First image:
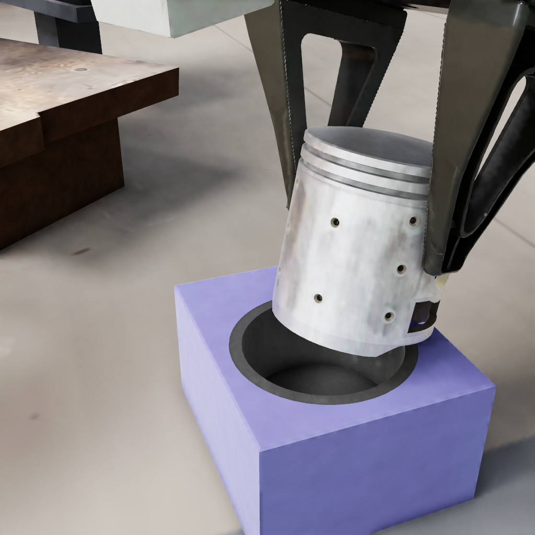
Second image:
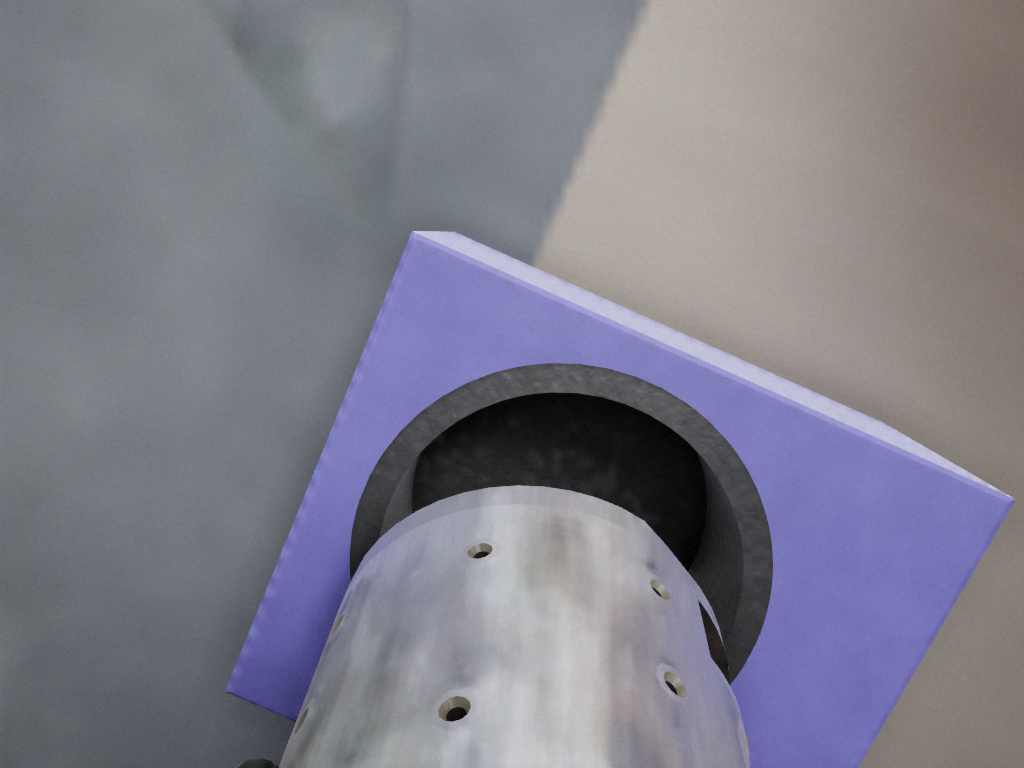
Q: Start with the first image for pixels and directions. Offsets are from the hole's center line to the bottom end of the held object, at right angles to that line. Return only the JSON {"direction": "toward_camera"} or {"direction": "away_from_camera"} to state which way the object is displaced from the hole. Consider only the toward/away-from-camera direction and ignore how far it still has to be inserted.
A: {"direction": "away_from_camera"}

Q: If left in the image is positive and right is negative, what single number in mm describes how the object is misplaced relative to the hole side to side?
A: -8.7 mm

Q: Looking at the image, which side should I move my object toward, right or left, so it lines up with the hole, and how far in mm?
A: Left, 8.7 mm

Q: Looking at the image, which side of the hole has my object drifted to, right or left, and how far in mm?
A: Right, 8.7 mm

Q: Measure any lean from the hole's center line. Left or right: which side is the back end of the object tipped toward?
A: Right

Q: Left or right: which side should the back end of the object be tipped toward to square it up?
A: Left

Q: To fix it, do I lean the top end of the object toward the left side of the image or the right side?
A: Left side

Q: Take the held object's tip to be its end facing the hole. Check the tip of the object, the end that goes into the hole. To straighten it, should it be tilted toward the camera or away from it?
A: Away from it

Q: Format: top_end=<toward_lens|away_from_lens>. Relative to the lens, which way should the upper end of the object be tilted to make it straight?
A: top_end=toward_lens

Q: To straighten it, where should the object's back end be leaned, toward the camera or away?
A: It should be leaned toward the camera.
